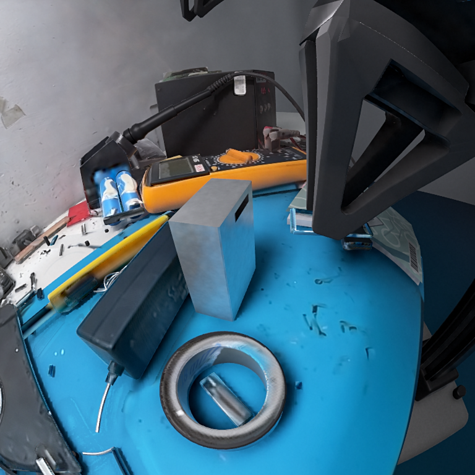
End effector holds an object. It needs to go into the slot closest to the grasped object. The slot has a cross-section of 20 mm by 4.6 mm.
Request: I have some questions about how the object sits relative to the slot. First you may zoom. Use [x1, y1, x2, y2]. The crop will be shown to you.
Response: [190, 100, 420, 330]
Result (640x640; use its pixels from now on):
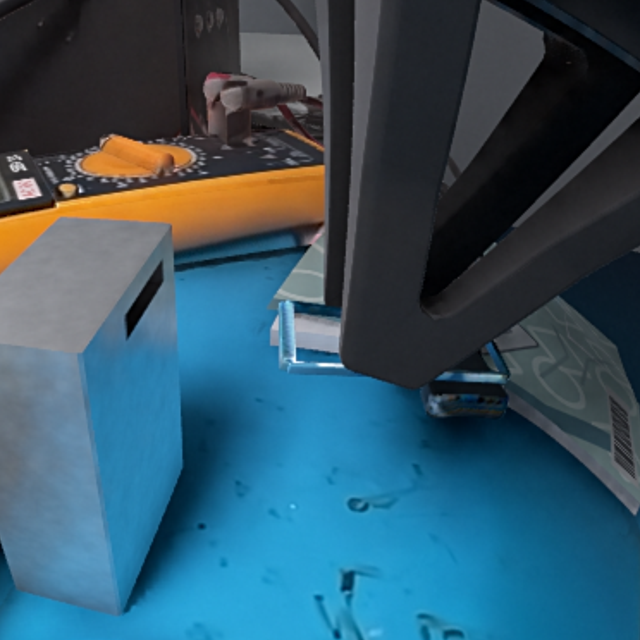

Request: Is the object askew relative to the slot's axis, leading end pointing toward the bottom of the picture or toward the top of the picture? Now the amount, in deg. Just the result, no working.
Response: 1° up

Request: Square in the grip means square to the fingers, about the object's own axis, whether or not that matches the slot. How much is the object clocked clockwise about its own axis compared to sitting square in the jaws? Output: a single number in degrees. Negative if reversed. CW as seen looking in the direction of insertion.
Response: -8

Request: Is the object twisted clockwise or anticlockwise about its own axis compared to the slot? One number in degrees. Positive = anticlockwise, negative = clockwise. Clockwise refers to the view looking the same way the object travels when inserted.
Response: 7

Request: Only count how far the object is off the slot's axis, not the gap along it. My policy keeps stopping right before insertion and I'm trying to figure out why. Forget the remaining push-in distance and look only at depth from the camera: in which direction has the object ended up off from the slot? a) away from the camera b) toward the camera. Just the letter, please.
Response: b

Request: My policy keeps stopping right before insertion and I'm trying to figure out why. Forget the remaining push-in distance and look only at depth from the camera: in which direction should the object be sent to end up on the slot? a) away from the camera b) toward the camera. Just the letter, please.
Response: a

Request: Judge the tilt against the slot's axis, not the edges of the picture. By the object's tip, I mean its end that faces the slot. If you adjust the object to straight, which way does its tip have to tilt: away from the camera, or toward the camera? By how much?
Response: Away from the camera, 13 degrees

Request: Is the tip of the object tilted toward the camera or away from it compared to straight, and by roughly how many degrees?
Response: Toward the camera, 13°

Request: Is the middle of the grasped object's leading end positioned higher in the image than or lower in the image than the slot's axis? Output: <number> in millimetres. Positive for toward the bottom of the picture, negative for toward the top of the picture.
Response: 3.5

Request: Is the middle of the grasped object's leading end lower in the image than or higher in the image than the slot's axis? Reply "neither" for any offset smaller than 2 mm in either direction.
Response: Lower
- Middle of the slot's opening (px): [145, 297]
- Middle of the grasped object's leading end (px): [279, 333]
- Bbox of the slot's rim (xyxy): [125, 260, 163, 339]
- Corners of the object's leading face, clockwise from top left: [279, 298], [280, 364], [278, 373], [277, 306]
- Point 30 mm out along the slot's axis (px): [319, 317]
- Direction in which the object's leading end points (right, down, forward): [-0.99, -0.13, 0.08]
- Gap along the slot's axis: 23.9 mm
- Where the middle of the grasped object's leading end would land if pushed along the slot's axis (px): [139, 316]
